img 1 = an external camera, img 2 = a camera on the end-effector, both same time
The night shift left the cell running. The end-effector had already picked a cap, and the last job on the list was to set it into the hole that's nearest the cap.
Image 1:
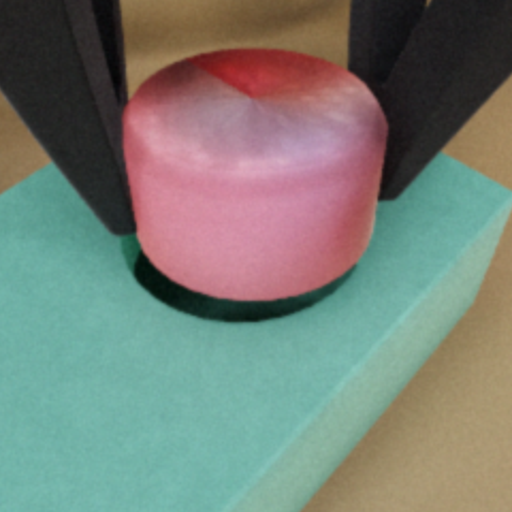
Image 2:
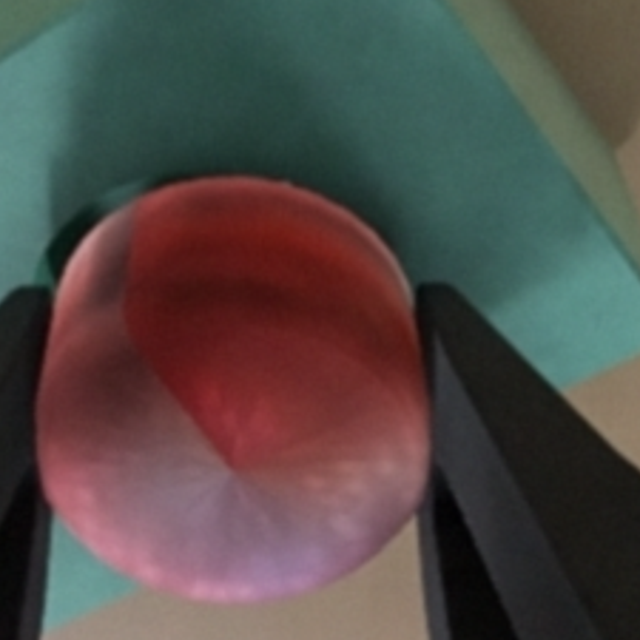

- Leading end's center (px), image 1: [253, 210]
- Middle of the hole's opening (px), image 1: [242, 219]
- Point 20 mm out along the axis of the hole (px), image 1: [239, 92]
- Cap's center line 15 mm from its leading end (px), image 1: [253, 113]
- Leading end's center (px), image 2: [235, 330]
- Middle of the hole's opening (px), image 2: [216, 322]
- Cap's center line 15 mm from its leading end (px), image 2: [235, 452]
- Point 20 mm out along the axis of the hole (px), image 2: [211, 499]
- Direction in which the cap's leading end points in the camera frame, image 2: [0.00, -0.47, 0.88]
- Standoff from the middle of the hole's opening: 1.3 mm
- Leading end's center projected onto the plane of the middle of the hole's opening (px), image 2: [235, 320]
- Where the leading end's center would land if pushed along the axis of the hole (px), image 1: [254, 217]
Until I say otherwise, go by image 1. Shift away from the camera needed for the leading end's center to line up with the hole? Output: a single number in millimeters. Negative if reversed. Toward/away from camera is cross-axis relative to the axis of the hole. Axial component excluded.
-0.4
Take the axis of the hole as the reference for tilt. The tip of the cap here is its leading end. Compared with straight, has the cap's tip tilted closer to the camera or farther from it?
Closer to the camera.
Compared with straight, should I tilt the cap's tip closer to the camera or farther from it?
Farther from the camera.
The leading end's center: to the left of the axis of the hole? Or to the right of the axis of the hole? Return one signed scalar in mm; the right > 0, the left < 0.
+1.6
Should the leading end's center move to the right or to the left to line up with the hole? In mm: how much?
Left, 1.6 mm
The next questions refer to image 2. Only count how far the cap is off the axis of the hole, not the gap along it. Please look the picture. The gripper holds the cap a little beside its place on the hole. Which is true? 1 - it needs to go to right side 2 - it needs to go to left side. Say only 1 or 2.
2
